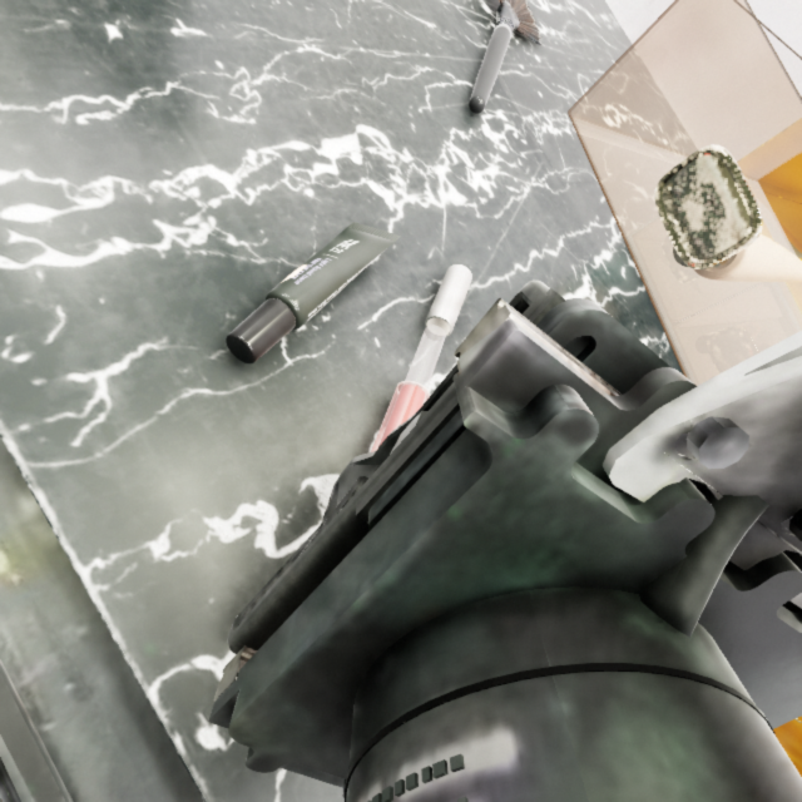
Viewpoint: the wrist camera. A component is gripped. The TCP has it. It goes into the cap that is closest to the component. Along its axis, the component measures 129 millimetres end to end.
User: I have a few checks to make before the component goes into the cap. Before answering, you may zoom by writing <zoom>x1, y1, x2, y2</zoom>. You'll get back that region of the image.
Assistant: <zoom>360, 260, 490, 390</zoom>
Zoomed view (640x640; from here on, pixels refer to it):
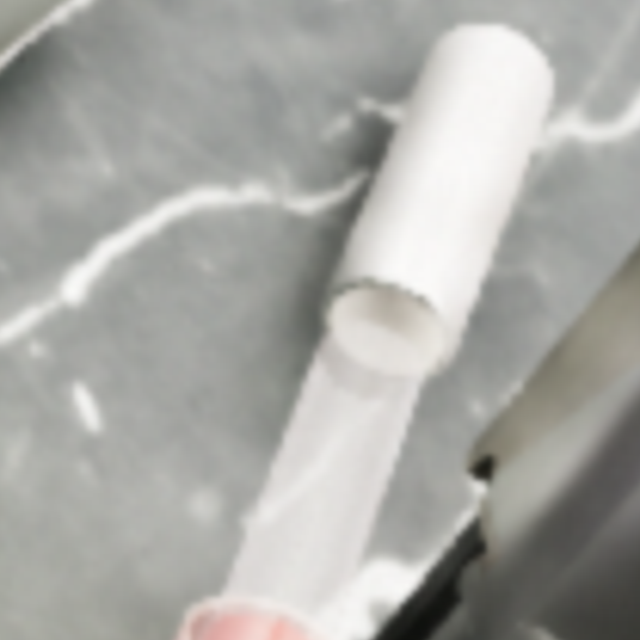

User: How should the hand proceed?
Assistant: Swing the component's tail end 2.6° farther from the camera, pivoting on its leading end. Move the component 2.5 mm farther from the camera. Then guide it straight in.
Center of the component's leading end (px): [370, 362]
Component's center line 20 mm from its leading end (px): [314, 513]
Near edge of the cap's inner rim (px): [402, 292]
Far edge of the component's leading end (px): [356, 397]
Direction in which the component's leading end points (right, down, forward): [0.30, -0.77, 0.57]
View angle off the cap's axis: 48.2°
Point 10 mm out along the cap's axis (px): [356, 403]
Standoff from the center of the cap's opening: 6.7 mm
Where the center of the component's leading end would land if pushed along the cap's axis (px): [390, 314]
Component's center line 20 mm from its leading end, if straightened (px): [307, 516]
